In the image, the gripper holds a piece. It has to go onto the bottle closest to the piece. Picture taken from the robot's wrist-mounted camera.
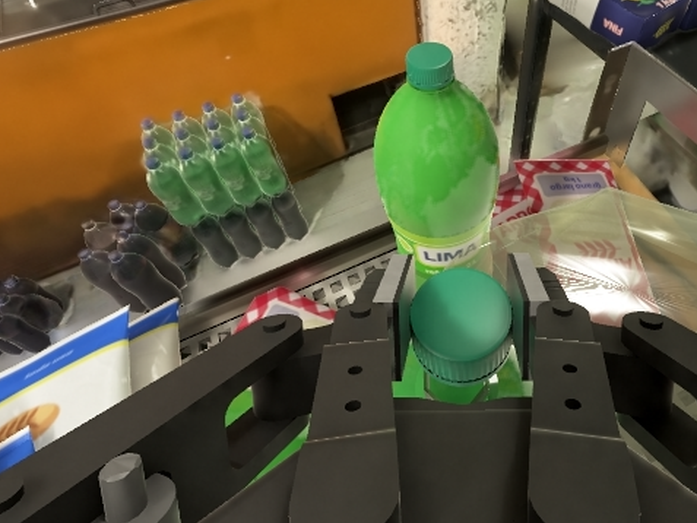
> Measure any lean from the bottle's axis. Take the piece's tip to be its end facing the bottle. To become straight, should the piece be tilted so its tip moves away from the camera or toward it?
It should be tilted so its tip moves away from the camera.
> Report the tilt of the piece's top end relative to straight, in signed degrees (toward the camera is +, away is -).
-4.4°
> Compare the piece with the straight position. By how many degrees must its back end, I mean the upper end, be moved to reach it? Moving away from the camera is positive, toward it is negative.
-4.4°
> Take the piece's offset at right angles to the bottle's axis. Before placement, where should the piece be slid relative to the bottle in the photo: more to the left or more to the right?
It should be slid more to the left.
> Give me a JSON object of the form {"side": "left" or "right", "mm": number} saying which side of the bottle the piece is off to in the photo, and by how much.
{"side": "right", "mm": 2.7}
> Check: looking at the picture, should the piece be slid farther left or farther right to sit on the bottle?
Farther left
